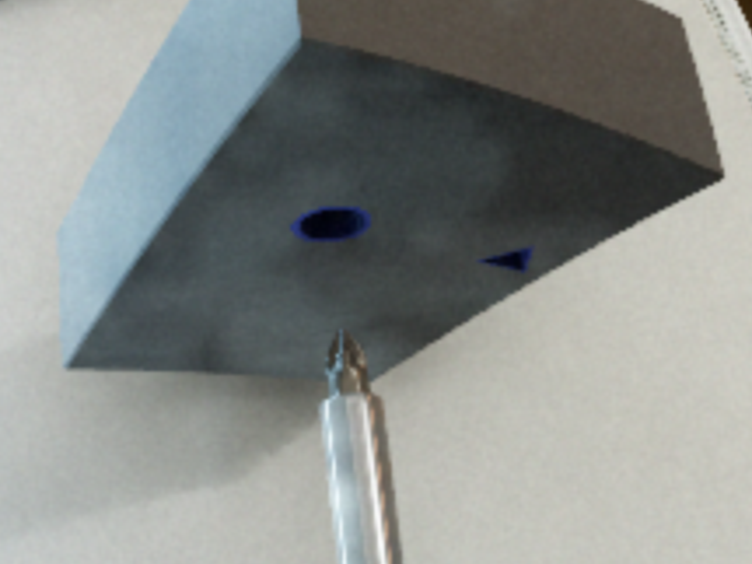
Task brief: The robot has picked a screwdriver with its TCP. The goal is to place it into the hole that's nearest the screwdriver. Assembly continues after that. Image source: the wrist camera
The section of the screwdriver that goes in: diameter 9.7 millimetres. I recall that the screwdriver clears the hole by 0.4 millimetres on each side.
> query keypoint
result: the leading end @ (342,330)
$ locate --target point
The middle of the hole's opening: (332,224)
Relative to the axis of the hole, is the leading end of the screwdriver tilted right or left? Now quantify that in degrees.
1° left
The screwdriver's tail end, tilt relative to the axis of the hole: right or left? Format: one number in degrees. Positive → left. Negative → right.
-1
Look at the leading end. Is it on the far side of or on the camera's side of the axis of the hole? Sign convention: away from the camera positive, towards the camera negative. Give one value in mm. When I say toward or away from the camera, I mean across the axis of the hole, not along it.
+2.5
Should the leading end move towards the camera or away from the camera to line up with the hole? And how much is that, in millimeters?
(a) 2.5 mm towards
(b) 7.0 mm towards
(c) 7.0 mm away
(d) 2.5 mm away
a
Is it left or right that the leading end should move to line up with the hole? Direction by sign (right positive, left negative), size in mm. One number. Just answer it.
+0.4
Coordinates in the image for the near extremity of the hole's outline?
(330,209)
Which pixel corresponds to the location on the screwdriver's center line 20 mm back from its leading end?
(357,448)
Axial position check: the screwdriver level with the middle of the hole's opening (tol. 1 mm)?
No
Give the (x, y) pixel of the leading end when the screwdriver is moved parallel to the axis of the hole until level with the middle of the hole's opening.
(330,231)
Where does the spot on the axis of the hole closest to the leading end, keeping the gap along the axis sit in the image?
(343,324)
